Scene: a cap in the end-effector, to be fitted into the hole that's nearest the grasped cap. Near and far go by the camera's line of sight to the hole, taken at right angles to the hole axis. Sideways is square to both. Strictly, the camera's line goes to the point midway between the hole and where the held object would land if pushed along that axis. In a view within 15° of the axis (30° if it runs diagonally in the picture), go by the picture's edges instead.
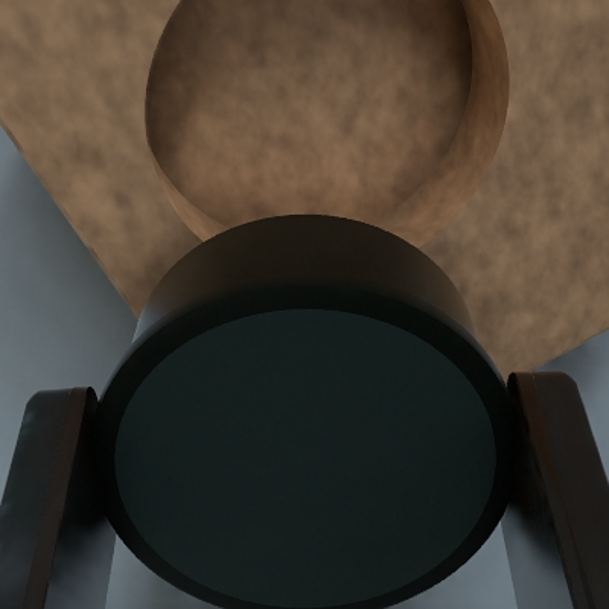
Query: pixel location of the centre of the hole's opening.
(335, 114)

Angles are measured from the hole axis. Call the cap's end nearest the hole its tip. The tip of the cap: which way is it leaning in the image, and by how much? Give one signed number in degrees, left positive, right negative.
-12°

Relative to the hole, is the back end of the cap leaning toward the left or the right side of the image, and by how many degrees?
Toward the left side, 12 degrees

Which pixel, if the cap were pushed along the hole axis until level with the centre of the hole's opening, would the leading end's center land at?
(294, 342)

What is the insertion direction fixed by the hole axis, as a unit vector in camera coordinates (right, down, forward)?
[-0.26, -0.48, 0.84]

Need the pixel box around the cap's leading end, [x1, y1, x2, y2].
[132, 213, 476, 501]

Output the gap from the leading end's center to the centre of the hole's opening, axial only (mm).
7 mm

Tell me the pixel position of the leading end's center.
(306, 370)

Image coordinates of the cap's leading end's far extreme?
(376, 489)

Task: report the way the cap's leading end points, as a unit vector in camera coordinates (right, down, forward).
[-0.03, -0.50, 0.87]

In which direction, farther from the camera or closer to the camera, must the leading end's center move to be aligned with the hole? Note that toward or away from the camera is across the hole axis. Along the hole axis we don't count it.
Closer

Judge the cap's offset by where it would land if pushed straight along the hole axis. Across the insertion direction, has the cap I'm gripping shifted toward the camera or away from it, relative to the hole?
It has shifted away from the camera.

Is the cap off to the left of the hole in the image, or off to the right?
It's off to the left.

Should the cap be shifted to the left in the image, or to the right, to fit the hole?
It should be shifted to the right.

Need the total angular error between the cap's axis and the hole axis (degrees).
13°
